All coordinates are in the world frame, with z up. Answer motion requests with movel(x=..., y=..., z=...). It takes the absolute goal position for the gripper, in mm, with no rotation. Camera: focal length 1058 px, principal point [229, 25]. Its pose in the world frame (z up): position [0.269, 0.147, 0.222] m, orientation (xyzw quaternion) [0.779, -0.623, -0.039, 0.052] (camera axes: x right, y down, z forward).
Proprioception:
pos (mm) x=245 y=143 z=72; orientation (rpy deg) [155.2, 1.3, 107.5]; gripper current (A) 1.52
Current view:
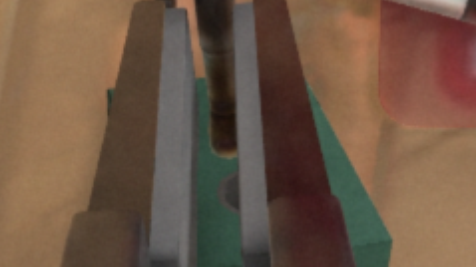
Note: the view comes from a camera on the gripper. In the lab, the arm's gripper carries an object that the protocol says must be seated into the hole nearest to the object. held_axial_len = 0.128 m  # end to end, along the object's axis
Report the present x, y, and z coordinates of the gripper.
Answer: x=245 y=143 z=72
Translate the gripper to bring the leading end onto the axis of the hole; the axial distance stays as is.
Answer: movel(x=247, y=139, z=69)
